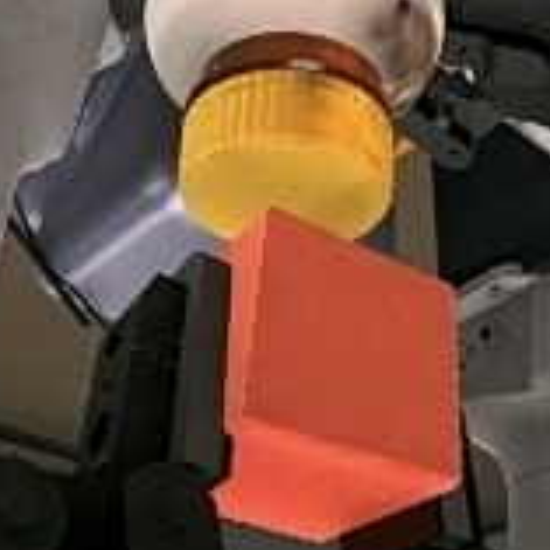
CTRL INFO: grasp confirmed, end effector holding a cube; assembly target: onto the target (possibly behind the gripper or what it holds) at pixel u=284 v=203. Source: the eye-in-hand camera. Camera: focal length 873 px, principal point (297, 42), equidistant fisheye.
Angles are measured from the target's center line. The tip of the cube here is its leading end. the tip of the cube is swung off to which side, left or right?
right
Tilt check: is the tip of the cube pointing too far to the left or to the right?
right
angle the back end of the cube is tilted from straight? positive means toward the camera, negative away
+7°
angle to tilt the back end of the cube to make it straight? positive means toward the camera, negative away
-7°
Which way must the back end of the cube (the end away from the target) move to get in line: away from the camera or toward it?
Away from the camera
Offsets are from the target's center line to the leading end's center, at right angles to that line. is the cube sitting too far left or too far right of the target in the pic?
too far right
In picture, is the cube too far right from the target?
Yes
